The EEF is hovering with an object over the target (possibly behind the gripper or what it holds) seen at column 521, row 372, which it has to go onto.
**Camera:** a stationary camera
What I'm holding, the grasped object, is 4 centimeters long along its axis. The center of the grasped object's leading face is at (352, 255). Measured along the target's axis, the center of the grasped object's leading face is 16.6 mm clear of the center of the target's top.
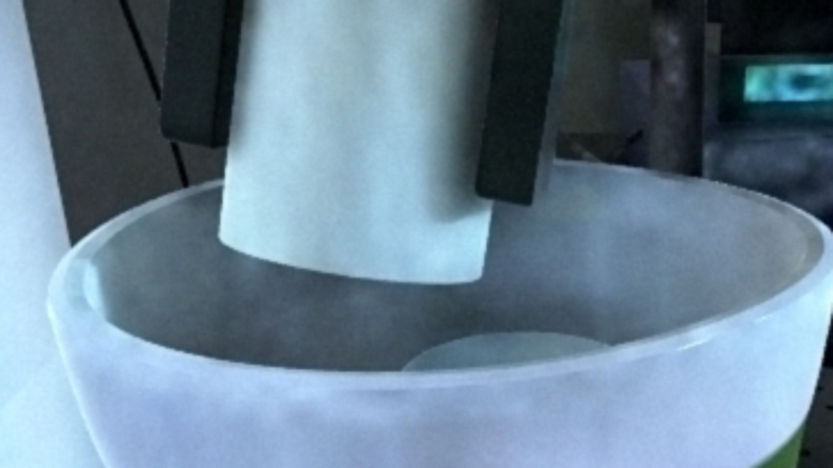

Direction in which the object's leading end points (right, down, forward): [-0.16, 0.95, 0.26]
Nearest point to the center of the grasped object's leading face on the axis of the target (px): (519, 256)
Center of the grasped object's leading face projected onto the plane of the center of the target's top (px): (362, 370)
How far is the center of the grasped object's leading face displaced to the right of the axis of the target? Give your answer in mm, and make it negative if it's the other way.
-21.9
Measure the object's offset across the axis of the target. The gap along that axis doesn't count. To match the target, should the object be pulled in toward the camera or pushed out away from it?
Pulled in
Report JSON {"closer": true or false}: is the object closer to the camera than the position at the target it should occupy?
{"closer": false}
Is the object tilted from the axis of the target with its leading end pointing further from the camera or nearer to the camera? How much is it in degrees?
Nearer, 9°
